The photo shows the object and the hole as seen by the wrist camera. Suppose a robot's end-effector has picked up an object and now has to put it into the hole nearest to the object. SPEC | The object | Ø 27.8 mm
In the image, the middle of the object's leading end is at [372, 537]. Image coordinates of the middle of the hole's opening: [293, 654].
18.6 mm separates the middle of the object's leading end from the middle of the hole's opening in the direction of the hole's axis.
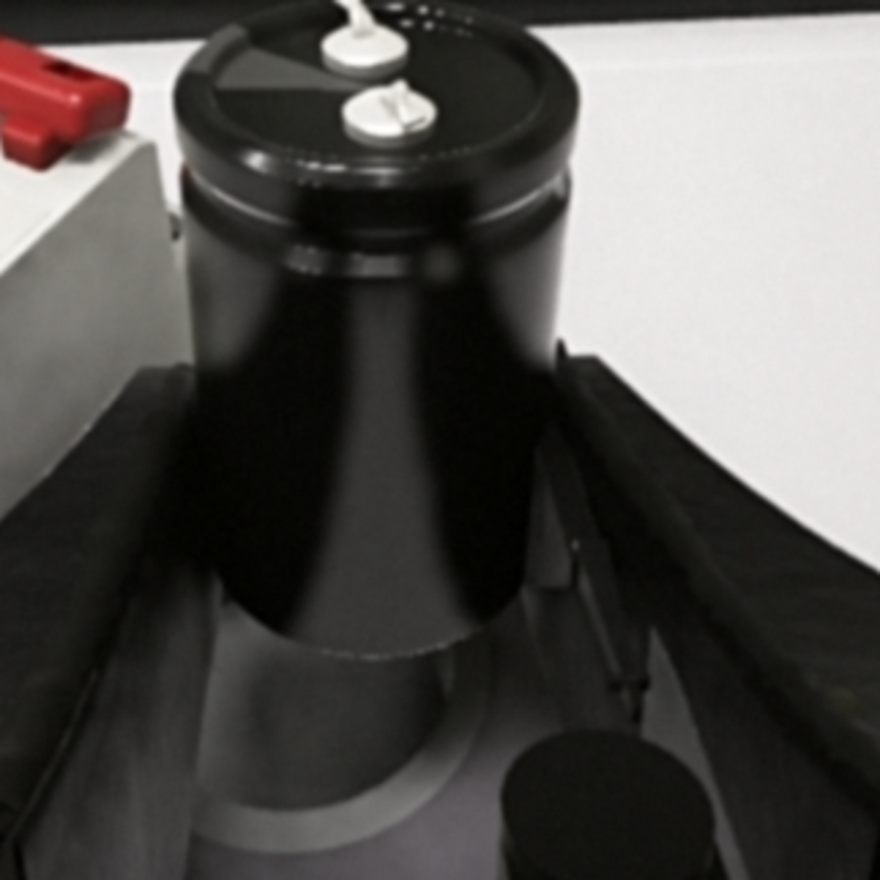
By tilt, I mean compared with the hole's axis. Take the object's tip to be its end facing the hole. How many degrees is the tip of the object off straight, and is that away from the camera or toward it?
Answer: 9°, toward the camera

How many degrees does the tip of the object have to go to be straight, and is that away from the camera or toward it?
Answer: 9°, away from the camera

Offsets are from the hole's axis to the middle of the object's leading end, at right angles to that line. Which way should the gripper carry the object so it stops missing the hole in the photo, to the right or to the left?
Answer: It should carry it to the left.

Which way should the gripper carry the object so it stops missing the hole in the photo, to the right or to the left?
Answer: It should carry it to the left.

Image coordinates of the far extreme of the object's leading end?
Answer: [366, 429]

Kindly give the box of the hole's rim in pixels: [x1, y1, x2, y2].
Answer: [131, 522, 453, 811]

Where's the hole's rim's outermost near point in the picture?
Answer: [292, 811]

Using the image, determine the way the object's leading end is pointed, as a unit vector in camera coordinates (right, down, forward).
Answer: [-0.01, 0.83, 0.56]

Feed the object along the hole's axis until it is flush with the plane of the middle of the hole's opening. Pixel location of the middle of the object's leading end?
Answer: [370, 652]

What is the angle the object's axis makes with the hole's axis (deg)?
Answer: 9 deg
